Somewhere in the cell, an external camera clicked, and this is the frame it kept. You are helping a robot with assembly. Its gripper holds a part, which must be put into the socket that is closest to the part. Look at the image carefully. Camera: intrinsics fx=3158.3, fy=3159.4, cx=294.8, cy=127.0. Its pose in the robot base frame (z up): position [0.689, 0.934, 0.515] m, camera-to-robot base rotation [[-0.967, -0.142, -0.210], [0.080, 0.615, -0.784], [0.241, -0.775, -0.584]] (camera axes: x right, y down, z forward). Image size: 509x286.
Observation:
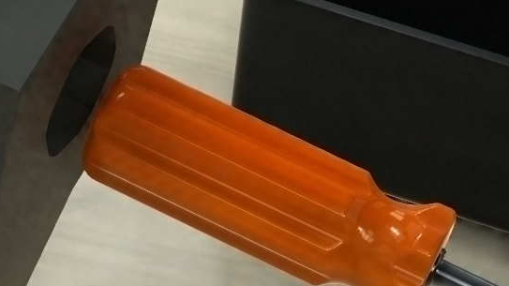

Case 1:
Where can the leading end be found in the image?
[101, 113]
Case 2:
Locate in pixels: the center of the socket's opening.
[81, 91]
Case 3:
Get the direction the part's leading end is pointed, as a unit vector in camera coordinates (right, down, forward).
[-0.90, -0.43, 0.09]
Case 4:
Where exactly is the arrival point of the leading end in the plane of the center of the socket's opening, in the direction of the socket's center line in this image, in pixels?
[86, 106]
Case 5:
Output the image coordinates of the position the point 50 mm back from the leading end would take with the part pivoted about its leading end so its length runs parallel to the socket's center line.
[290, 205]
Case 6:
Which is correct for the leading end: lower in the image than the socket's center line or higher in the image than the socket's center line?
lower
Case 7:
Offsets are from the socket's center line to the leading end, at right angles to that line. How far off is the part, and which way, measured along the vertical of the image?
2.6 mm toward the bottom
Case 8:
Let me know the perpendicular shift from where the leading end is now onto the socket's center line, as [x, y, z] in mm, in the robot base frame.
[3.1, 5.6, 8.2]
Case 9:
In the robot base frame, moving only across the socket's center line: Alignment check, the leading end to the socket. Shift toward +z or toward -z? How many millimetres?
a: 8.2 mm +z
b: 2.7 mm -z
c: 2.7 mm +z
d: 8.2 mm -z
a
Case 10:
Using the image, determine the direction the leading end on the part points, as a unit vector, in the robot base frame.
[0.91, -0.40, 0.06]
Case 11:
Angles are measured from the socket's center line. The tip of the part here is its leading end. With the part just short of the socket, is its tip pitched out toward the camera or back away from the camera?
Out toward the camera
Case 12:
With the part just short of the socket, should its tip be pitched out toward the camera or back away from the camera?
Back away from the camera
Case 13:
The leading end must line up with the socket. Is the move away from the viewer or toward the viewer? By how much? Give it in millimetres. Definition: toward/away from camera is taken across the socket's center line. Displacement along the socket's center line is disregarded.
toward, 10.1 mm
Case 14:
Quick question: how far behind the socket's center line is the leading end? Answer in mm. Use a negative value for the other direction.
+10.1
